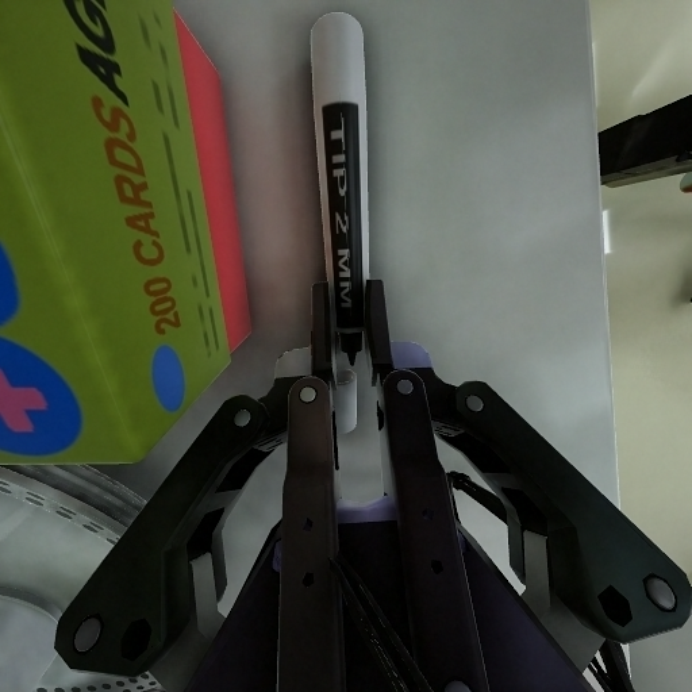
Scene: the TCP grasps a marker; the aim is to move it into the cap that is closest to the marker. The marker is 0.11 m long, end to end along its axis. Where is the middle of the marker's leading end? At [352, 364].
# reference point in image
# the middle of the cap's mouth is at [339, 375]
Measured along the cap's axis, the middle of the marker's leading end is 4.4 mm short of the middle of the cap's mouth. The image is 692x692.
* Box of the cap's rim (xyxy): [326, 369, 352, 382]
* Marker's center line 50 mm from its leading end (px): [346, 249]
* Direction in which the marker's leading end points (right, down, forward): [0.05, 0.93, 0.37]
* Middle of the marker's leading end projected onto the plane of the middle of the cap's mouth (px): [352, 373]
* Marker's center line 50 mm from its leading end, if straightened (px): [348, 248]
